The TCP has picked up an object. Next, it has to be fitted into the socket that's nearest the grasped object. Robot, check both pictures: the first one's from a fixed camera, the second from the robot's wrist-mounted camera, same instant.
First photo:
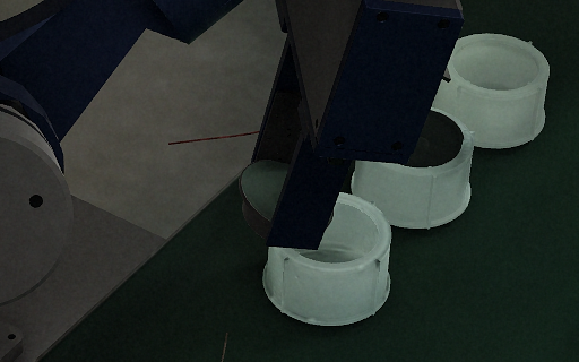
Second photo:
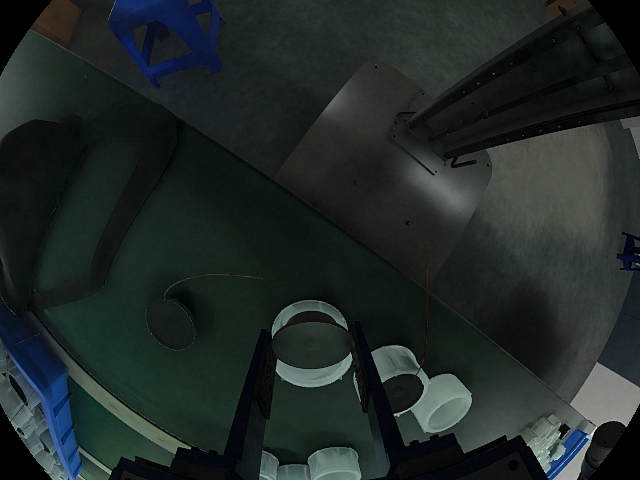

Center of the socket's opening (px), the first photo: (330, 229)
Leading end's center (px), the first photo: (272, 222)
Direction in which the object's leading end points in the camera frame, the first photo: [-0.40, 0.70, 0.59]
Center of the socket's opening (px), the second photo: (312, 357)
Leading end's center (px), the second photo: (311, 326)
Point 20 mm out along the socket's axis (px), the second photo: (314, 373)
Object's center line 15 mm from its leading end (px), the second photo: (312, 343)
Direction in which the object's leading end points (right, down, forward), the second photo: [-0.06, -0.48, 0.88]
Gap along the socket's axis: 5.2 mm
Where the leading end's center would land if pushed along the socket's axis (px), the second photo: (310, 322)
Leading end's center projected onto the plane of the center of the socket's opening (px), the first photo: (271, 229)

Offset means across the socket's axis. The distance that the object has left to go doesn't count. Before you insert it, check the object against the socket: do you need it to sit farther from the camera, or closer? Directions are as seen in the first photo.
Farther

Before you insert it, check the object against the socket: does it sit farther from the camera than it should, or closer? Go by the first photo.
Closer

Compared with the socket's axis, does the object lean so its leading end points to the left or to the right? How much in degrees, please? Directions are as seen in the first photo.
Left, 21°
